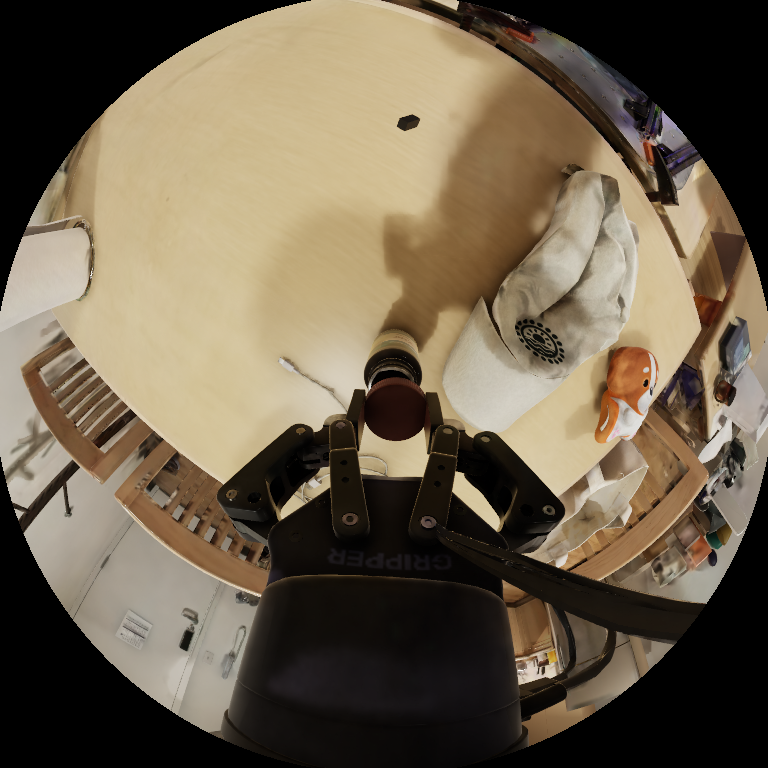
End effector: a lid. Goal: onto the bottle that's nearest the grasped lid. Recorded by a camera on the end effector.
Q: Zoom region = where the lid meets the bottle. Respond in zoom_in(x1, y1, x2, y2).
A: zoom_in(340, 350, 450, 460)
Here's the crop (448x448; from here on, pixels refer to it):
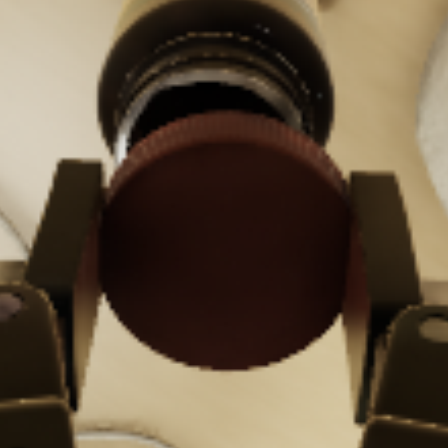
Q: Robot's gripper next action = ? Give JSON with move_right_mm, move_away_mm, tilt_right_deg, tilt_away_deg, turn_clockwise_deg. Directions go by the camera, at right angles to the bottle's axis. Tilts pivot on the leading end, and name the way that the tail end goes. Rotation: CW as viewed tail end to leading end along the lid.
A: {"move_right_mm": -3.4, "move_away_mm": -0.3, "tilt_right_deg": 0, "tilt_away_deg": 3, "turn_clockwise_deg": 0}
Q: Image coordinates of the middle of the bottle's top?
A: (211, 161)
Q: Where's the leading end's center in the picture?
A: (227, 230)
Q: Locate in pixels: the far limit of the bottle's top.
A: (207, 246)
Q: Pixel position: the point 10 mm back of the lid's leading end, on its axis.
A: (227, 260)
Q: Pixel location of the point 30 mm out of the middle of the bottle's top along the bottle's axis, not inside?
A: (205, 249)
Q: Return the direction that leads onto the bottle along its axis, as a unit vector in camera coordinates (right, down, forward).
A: [0.06, -0.43, 0.90]
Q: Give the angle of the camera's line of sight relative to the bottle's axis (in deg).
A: 27.0 degrees
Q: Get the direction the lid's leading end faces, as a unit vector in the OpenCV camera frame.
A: [0.05, -0.39, 0.92]
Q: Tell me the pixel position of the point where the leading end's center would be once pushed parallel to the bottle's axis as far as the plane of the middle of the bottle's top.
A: (230, 163)
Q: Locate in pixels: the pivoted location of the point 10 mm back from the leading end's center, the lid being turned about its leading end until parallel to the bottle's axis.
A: (226, 263)
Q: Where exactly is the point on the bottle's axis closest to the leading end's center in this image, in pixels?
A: (206, 228)
